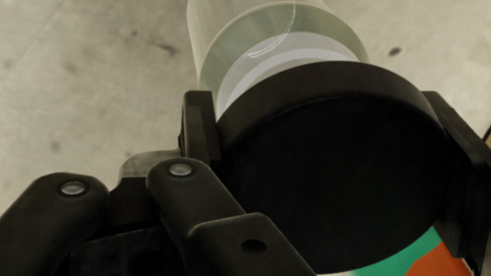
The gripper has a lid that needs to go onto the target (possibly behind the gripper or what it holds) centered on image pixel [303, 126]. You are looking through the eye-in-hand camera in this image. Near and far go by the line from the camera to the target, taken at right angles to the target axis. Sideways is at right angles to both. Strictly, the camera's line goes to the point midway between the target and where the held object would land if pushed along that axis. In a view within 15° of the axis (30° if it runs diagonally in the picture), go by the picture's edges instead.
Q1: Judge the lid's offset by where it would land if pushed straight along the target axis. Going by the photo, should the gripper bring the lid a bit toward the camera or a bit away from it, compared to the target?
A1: A bit away from the camera, 2.9 mm.

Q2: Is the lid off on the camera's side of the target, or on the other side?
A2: the camera's side

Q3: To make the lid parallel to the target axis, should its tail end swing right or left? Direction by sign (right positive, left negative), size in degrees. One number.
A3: 6

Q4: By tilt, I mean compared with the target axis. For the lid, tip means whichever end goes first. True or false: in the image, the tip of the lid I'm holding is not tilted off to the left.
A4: True

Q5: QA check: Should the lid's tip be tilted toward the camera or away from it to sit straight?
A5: The tip should be tilted 11° away from the camera.

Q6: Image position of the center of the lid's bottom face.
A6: (320, 157)

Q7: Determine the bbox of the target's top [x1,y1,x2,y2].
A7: [221, 48, 385, 197]

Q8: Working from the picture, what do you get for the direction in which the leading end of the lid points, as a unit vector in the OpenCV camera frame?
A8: [-0.03, -0.56, 0.83]

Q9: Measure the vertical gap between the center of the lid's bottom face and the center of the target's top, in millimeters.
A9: 20.9

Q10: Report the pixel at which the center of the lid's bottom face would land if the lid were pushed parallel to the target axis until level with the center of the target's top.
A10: (300, 116)

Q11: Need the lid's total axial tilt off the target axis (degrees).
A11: 13
